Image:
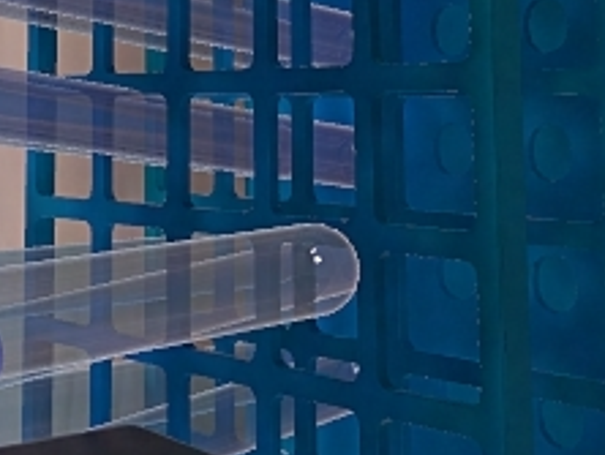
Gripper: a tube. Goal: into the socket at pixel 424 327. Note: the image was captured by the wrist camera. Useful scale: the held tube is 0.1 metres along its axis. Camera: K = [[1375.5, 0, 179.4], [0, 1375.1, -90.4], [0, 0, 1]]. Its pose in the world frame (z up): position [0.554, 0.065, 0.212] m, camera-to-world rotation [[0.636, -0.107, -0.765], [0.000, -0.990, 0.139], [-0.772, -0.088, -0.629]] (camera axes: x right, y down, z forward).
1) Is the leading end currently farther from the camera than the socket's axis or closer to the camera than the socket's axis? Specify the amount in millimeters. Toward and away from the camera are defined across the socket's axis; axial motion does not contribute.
0 mm

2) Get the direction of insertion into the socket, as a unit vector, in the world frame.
[0.00, 0.00, -1.00]

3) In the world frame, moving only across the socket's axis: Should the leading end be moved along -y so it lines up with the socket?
Yes

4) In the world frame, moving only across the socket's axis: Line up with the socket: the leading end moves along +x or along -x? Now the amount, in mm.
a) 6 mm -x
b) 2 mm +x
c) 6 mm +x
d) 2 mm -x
b

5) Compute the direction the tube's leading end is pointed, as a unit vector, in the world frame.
[0.04, 0.05, -1.00]

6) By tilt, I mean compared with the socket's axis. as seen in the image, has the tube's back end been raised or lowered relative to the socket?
it's been lowered.

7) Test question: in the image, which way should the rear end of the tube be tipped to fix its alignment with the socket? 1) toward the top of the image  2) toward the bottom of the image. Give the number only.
1

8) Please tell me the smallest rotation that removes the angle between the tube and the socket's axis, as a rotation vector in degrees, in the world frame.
[-3, 3, 0]

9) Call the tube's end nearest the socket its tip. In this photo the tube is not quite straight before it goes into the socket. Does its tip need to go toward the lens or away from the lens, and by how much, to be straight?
Away from the lens, 3.1°

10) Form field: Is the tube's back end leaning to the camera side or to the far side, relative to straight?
The back end leans 3.1° to the far side.

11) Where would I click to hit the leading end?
(346, 263)

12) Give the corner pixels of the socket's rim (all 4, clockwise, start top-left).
(373, 250), (476, 262), (480, 410), (376, 388)

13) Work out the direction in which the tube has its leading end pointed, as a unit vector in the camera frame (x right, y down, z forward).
[0.80, 0.03, 0.60]

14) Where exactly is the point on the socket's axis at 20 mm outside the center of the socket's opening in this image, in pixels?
(321, 343)

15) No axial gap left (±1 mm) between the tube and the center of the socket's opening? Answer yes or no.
No

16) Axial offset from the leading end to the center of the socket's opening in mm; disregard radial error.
13 mm

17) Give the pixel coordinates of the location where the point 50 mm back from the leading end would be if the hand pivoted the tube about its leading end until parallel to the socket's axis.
(30, 297)

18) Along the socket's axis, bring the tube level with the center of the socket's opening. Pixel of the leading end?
(411, 257)

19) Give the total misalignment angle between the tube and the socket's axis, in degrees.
3.9°
